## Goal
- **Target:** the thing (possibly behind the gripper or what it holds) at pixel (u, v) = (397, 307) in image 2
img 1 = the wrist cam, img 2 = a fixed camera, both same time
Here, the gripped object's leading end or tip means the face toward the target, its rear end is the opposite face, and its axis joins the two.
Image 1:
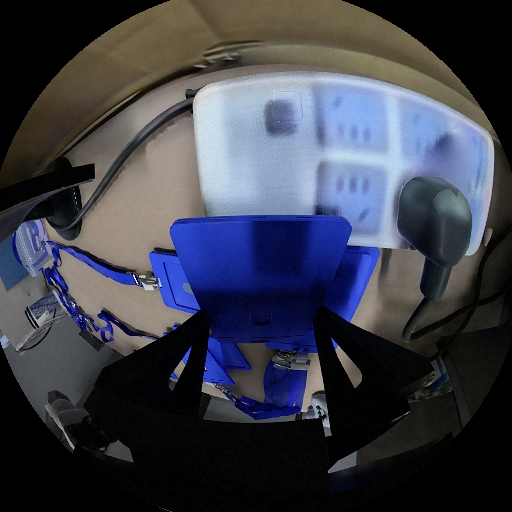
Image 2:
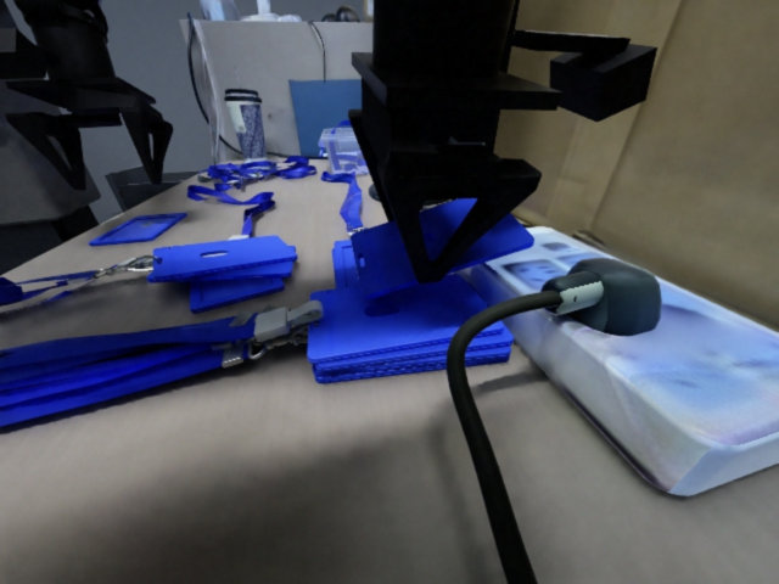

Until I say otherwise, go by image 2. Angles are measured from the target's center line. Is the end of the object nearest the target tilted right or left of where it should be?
right
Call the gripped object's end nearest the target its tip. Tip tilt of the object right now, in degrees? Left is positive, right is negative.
-10.2°
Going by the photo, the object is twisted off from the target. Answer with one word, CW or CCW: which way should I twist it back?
CCW
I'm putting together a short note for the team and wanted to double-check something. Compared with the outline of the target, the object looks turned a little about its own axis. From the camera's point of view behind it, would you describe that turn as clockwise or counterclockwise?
Clockwise
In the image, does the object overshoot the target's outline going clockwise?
Yes.
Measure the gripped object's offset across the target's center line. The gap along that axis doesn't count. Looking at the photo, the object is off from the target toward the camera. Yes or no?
No
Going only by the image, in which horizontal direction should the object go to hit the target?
Leftward
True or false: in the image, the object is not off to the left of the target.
True
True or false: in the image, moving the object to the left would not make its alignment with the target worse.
True
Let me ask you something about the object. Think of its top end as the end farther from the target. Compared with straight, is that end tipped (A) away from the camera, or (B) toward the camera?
B
